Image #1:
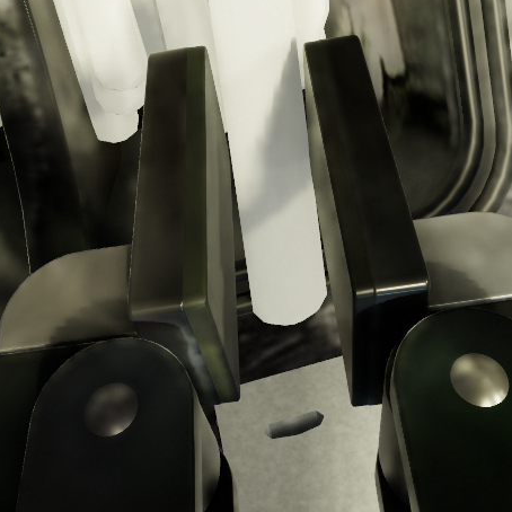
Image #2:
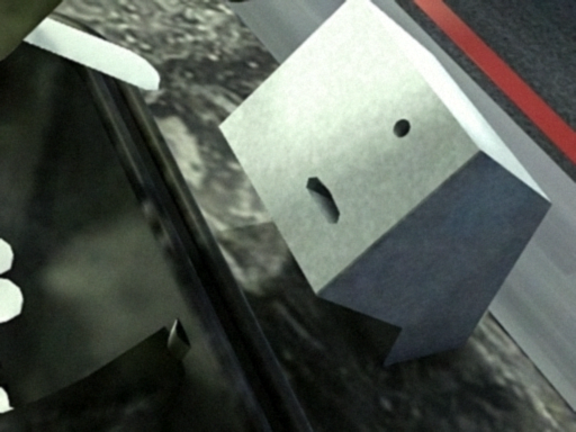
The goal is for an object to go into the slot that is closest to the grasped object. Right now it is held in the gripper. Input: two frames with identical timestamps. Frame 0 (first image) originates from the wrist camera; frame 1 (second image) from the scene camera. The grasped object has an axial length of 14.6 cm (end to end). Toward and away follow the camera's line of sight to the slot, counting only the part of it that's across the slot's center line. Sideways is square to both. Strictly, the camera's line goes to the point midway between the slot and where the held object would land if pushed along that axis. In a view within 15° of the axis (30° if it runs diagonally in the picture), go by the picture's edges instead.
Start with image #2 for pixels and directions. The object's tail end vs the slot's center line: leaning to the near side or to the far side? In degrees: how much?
4.2° to the far side
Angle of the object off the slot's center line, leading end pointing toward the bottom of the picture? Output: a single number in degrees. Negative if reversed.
-6.6
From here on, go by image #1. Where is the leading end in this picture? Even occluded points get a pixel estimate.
[294, 320]
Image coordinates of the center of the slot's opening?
[294, 426]
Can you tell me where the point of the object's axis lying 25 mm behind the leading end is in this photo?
[277, 224]
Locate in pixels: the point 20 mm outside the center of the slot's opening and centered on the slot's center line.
[287, 397]
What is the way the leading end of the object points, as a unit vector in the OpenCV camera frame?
[0.13, 0.72, 0.68]
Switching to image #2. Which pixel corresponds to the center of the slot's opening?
[323, 199]
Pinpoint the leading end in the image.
[155, 75]
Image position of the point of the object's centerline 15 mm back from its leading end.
[96, 52]
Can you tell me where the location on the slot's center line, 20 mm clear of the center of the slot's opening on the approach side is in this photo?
[278, 175]
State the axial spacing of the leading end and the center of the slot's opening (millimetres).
66
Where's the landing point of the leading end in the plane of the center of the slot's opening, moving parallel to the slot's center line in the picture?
[331, 173]
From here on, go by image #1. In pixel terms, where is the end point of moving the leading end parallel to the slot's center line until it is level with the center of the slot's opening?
[316, 441]
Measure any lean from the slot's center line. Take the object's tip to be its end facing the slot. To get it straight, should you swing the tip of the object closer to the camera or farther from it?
farther
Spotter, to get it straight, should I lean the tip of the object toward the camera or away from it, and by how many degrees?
Away from the camera, 7.8°
